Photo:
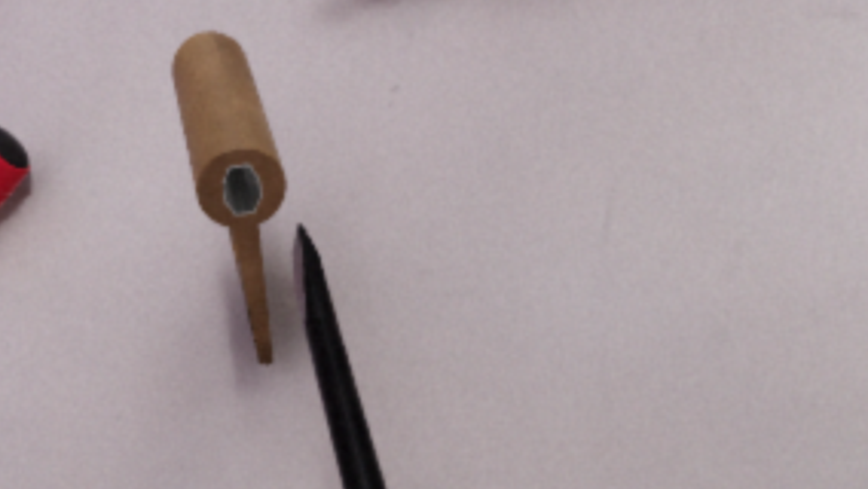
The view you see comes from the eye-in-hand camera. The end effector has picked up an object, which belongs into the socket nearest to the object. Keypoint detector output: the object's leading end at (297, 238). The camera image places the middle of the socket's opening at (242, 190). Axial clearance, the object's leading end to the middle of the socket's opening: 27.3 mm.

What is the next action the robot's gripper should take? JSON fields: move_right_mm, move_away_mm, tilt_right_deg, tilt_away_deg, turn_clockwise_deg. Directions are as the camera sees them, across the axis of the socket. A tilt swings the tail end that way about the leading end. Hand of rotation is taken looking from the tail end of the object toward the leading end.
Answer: {"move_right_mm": -6.4, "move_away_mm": 7.9, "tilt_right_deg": 2, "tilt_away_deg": 4, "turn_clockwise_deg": 0}
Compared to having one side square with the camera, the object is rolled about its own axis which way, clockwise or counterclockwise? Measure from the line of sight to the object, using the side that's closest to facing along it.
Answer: Clockwise
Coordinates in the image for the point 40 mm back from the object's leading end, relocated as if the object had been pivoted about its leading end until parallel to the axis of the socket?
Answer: (362, 444)
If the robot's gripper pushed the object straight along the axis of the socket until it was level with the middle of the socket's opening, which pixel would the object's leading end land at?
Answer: (266, 139)
